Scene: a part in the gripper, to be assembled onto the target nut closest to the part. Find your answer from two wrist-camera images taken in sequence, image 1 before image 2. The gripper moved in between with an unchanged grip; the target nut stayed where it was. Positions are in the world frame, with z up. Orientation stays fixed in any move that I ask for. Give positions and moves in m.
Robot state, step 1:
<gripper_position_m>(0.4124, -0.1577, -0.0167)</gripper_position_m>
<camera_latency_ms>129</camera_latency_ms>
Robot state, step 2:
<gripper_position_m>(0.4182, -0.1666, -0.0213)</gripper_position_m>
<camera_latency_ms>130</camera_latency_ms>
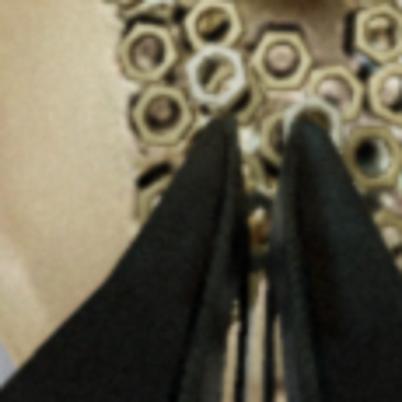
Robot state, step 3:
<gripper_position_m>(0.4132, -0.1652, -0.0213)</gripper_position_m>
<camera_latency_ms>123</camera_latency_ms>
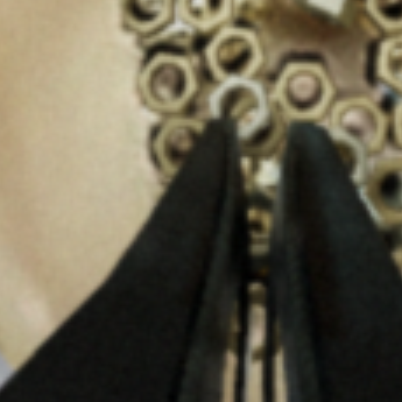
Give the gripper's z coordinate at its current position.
-0.0213
